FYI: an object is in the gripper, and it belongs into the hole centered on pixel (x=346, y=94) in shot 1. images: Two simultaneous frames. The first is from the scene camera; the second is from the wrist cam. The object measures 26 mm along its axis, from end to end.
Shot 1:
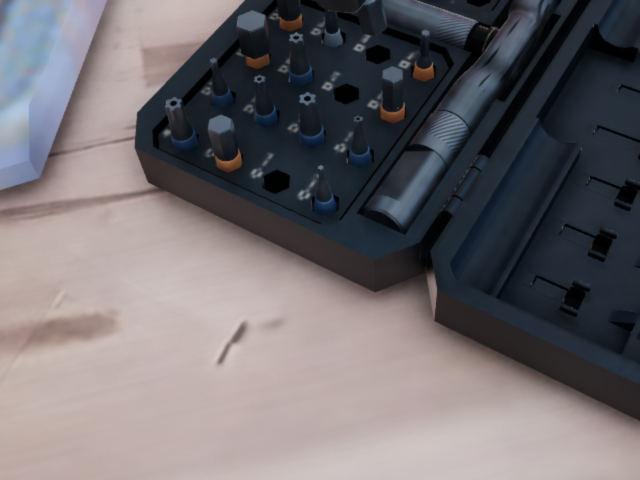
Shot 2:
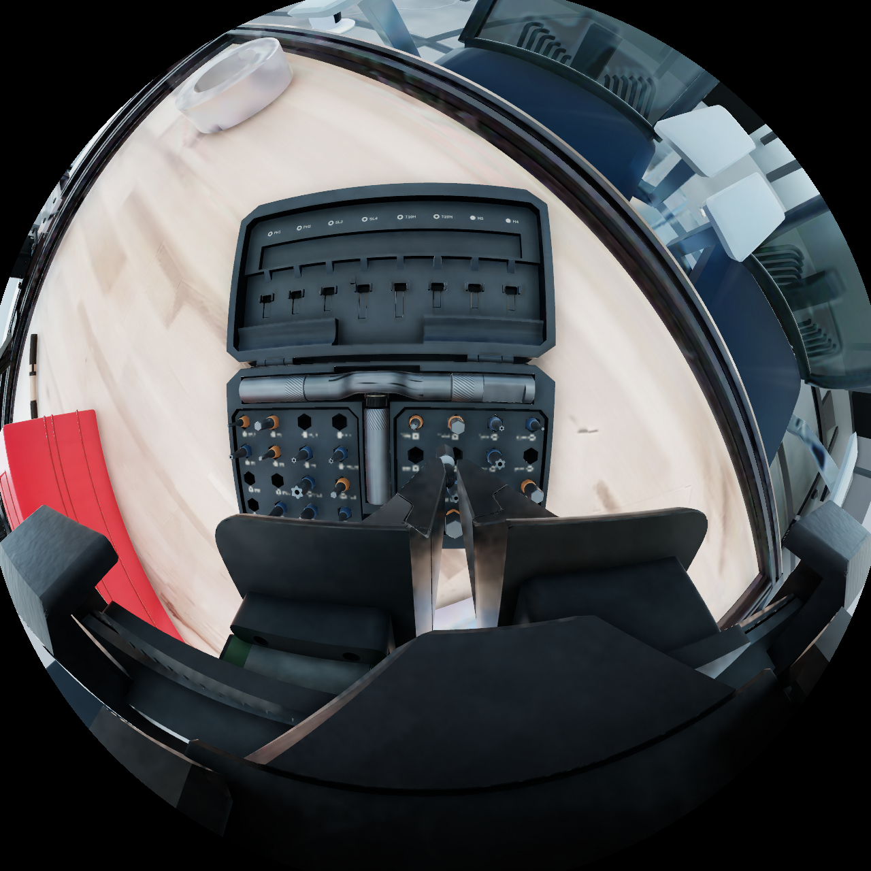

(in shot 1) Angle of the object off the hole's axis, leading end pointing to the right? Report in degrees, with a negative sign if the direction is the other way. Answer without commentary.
11
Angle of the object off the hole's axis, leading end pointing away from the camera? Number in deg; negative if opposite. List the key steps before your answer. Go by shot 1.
If it were straight, the object would be seen about 49° from end-on
It's seen about 54° from end-on
Its rear end leans 54 - 49 = 5° further from the camera, so its leading end points nearer to the camera
Answer: -5
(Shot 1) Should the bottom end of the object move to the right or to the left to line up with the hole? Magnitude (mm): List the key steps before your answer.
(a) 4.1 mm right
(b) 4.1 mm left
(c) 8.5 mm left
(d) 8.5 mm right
Leading end at (375,28), hole at (346,94)
Gap along the axis ≈ 22.0 mm
Pushed straight in, it lands at (376,89)
Its miss has a component of 30.3 px to the right
Scale that way ≈ 3.56 px/mm
Offset = 30.3 / 3.56 = 8.5 mm
Answer: c
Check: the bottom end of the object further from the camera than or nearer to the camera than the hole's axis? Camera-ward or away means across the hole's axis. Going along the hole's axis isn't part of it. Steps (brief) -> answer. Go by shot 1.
Shot 1: leading end at (375,28), hole at (346,94)
Shot 2: leading end at (444,451), hole at (455,455)
Let g be the gap along the axis, d the offset away from shot 1's camera, and s the offset to the right in shot 1
s ≈ 8.5 mm
In shot 1 it looks 16.2 mm out along the axis: 0.7 g + 0.71 d - 0.02 s = 16.2
In shot 2 it looks -3.7 mm across the axis (right is positive): -0.96 d - 0.28 s = -3.7
Solving: g = 22.0 mm, d = 1.4 mm
Answer: Further
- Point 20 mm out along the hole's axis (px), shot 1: (342,39)
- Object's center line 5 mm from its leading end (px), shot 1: (370,12)
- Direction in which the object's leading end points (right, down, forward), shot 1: [0.26, 0.61, 0.75]
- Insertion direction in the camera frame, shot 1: [0.07, 0.57, 0.82]
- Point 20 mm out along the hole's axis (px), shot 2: (458,467)
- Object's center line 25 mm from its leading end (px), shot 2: (448,485)
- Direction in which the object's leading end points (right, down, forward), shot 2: [-0.03, -0.36, 0.93]
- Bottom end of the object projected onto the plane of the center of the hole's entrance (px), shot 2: (442,441)
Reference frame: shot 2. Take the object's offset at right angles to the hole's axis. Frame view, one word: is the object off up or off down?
up
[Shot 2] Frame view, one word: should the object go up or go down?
down
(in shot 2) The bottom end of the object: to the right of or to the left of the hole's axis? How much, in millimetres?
Left, 5.6 mm
